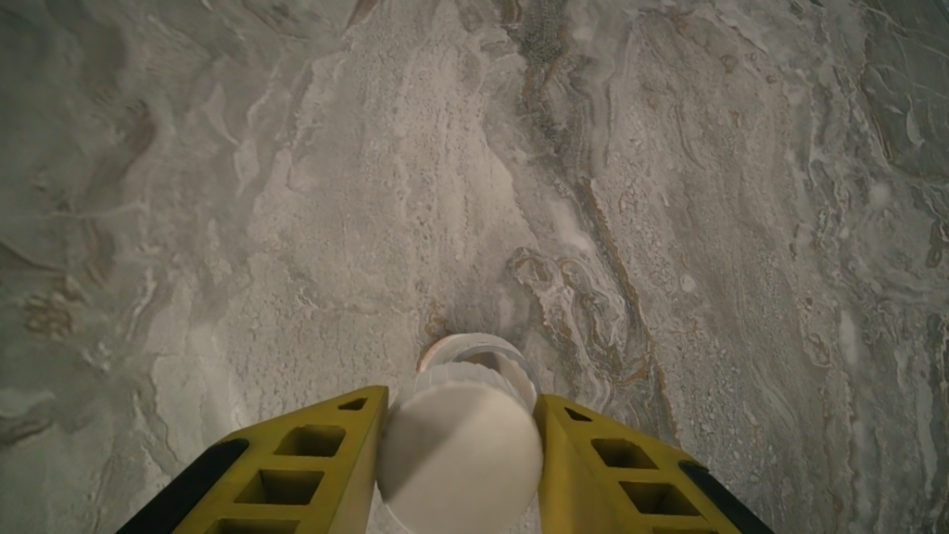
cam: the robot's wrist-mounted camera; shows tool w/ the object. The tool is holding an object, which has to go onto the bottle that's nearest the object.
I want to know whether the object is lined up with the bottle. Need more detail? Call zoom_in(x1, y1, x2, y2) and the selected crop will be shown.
zoom_in(280, 194, 620, 534)
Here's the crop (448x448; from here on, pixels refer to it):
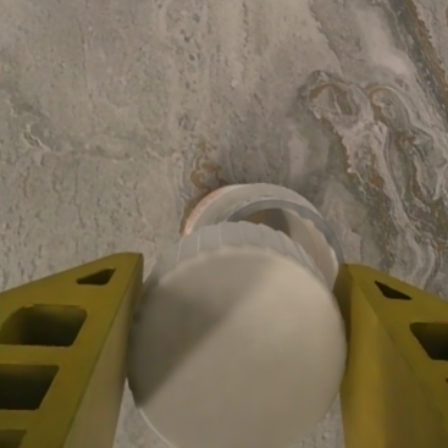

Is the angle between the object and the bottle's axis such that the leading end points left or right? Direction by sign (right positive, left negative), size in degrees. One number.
+3

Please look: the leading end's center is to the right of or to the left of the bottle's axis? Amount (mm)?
Left, 10.9 mm

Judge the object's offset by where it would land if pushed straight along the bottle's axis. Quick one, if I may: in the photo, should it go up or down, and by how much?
Up, 6.7 mm

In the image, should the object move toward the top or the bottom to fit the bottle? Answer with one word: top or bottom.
top

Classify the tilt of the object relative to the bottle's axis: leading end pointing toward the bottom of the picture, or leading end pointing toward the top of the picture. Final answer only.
Up

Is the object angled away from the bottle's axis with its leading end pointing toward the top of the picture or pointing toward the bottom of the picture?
Up

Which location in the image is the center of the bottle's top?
[275, 275]

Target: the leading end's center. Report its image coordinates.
[234, 317]

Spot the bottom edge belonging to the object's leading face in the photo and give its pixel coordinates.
[233, 414]

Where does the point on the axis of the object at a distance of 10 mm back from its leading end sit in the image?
[237, 341]

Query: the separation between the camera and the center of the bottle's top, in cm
12.4 cm

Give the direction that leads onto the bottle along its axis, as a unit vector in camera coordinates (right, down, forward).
[-0.15, 0.18, 0.97]

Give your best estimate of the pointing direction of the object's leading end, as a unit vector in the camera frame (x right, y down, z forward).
[-0.09, -0.01, 1.00]

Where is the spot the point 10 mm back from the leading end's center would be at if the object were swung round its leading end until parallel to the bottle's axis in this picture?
[240, 331]
